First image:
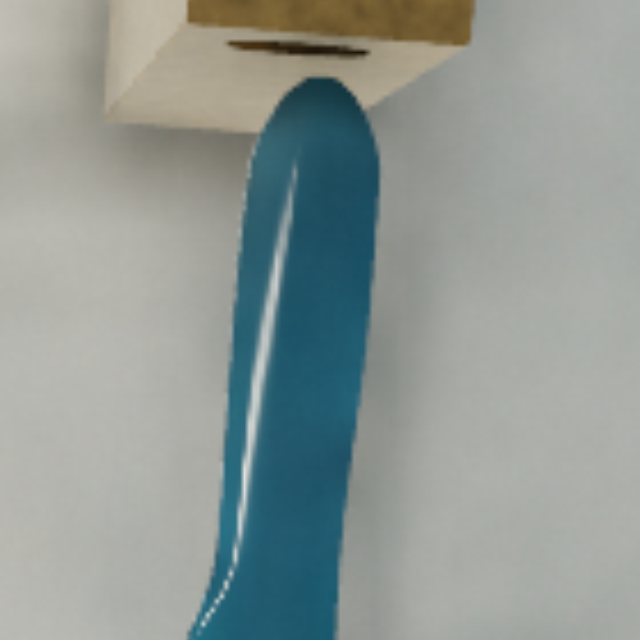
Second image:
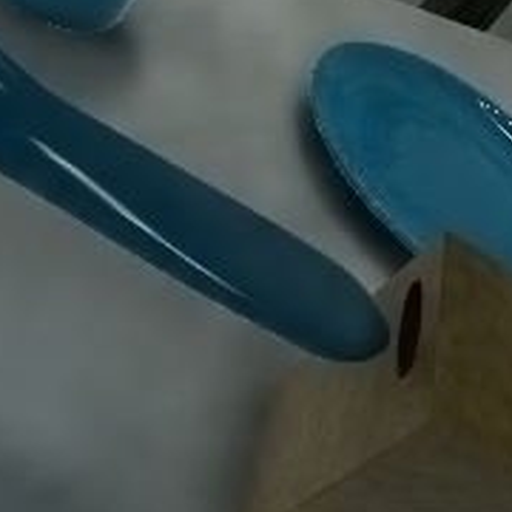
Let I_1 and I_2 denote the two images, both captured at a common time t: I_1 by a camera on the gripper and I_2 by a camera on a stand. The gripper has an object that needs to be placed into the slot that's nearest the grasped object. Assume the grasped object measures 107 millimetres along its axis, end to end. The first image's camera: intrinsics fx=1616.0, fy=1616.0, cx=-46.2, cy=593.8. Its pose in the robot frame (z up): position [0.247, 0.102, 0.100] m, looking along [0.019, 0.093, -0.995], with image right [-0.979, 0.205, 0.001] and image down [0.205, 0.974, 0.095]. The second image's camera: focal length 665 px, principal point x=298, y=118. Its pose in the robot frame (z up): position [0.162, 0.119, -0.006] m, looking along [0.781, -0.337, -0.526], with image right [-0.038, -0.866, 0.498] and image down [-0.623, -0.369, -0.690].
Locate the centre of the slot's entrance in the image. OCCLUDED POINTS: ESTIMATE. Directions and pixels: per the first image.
x=298, y=49
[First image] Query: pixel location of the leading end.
x=322, y=79
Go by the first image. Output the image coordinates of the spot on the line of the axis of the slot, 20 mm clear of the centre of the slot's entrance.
x=281, y=263
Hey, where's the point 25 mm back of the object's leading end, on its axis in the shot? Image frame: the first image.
x=299, y=343
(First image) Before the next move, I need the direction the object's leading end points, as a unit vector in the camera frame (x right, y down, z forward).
[0.07, -0.99, -0.09]
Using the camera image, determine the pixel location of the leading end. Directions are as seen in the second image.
x=385, y=340
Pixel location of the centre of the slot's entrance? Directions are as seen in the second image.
x=410, y=326
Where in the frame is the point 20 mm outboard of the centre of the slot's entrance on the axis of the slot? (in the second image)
x=263, y=241
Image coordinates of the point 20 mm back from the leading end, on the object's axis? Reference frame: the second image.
x=233, y=252
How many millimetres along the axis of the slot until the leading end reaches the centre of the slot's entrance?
2.4 mm
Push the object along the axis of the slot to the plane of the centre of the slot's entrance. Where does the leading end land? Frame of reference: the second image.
x=402, y=350
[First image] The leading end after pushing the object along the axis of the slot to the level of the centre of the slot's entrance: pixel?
x=324, y=53
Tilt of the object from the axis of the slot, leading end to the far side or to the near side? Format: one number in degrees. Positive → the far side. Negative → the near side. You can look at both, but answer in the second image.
0
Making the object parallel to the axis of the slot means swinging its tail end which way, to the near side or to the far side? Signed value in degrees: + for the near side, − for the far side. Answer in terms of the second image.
0
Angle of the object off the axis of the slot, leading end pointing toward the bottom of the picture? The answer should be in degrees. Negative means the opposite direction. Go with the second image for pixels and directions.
0
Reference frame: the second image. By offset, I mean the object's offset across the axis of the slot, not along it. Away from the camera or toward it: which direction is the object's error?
Toward the camera.
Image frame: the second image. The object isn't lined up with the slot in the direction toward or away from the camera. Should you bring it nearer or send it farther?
Farther
